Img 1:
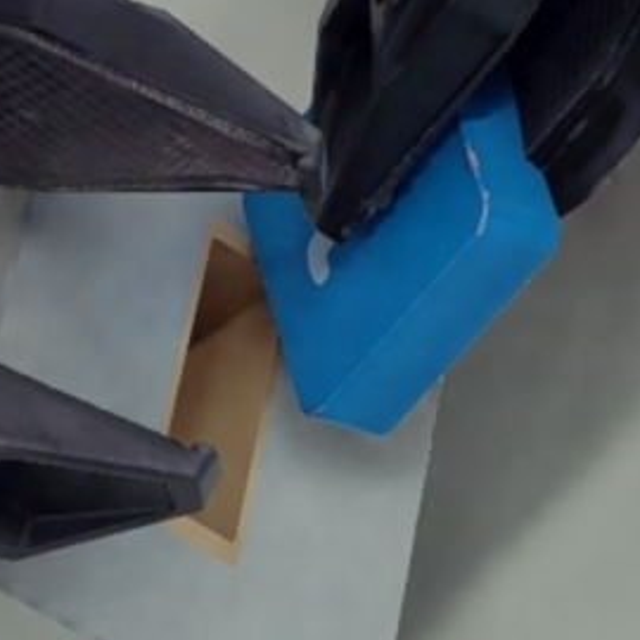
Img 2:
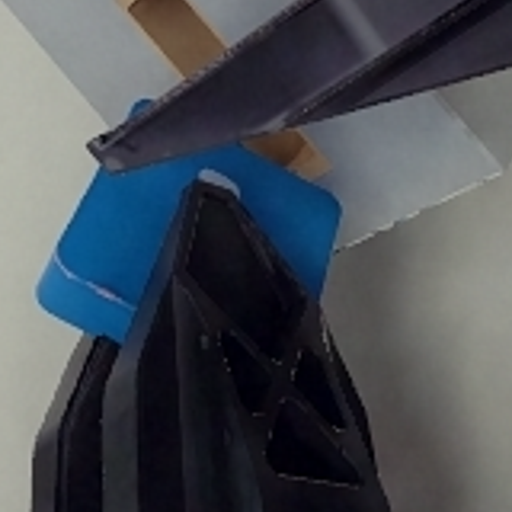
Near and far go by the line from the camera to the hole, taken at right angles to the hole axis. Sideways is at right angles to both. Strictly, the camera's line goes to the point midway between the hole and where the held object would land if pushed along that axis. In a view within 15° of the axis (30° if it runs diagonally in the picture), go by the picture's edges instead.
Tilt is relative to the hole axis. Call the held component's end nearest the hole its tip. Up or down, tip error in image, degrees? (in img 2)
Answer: Up 15°
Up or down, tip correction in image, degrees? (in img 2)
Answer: Down 15°
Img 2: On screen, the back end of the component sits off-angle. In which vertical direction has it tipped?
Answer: Down
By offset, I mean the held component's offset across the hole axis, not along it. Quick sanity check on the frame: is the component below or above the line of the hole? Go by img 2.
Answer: Below
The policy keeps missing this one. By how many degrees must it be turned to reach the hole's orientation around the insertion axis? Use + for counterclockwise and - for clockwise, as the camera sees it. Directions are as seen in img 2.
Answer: -16°
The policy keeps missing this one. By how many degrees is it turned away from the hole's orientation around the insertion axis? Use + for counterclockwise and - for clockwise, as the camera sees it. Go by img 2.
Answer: 16°
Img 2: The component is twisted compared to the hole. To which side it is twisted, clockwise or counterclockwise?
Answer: Counterclockwise
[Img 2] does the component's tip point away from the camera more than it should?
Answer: yes
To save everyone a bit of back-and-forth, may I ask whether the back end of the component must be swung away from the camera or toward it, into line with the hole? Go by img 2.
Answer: Away
